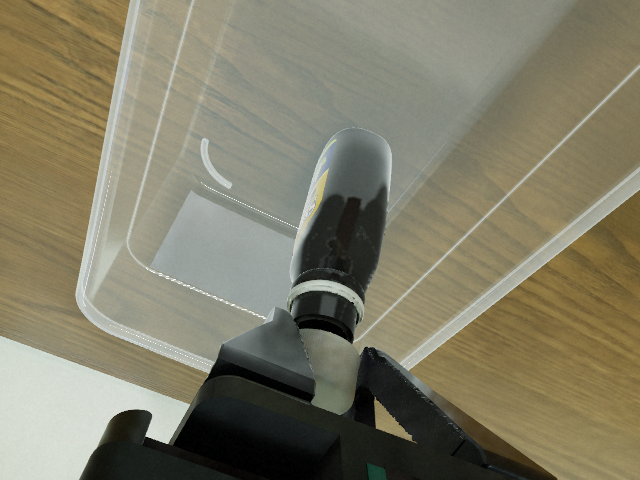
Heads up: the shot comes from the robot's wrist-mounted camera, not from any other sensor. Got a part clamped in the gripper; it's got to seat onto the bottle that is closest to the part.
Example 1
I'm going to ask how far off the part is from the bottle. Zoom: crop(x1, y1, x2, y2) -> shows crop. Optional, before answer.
crop(250, 280, 390, 420)
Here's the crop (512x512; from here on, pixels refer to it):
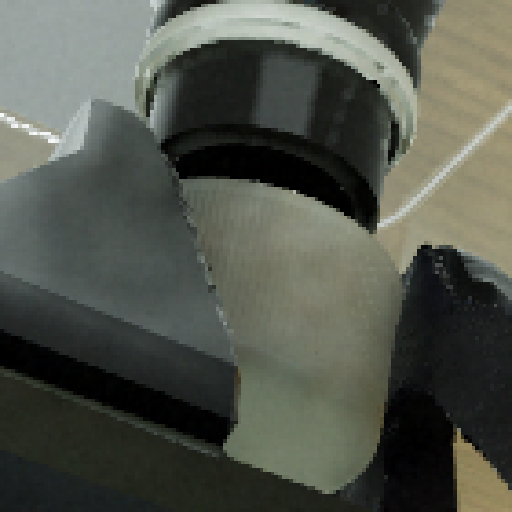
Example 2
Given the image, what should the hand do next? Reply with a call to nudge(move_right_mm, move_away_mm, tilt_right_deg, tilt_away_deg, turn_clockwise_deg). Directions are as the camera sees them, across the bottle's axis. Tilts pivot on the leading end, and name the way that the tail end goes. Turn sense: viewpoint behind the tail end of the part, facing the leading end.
nudge(-0.1, 2.9, 1, 0, 0)
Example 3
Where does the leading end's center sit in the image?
(244, 273)
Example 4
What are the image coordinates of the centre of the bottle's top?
(255, 206)
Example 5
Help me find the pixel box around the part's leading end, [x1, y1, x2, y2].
[89, 174, 402, 362]
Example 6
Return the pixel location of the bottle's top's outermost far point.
(243, 275)
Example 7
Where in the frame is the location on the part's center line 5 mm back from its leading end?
(235, 319)
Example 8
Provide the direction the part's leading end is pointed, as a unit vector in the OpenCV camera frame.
[0.16, -0.68, 0.72]
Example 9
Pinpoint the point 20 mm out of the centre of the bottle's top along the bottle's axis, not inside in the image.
(222, 388)
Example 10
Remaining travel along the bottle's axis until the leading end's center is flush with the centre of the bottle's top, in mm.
9.6 mm
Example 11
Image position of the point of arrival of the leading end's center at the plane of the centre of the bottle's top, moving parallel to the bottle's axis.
(260, 189)
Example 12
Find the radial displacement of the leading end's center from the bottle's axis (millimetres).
2.9 mm
